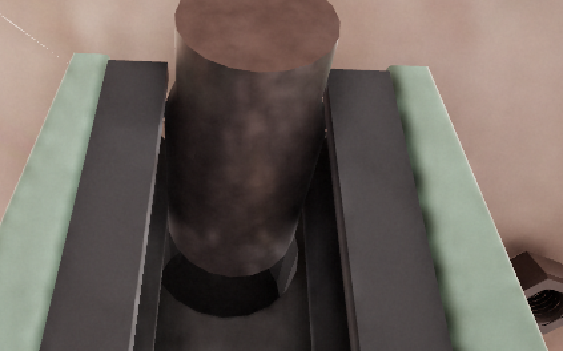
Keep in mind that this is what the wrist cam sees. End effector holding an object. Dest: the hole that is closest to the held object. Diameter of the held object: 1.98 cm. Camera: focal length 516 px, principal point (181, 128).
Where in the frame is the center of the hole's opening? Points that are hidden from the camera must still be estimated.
(223, 244)
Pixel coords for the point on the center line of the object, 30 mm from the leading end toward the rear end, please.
(249, 75)
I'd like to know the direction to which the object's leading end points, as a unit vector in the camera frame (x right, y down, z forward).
[0.00, 0.67, 0.74]
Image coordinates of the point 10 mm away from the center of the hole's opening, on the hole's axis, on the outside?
(227, 210)
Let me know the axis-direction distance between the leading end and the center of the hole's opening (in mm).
2.9 mm
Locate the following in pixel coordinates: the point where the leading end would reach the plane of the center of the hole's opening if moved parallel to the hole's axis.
(229, 227)
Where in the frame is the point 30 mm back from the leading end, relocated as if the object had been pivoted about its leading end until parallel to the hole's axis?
(249, 78)
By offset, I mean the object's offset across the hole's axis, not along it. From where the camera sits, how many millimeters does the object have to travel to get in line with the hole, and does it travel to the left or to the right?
0.6 mm, to the left
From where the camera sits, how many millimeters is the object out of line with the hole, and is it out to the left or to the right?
0.6 mm, to the right
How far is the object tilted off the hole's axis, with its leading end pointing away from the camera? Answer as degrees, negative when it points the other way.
-1
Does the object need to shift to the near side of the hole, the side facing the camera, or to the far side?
near
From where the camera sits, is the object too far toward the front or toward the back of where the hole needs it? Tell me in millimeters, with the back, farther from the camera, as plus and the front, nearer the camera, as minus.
+3.2 mm
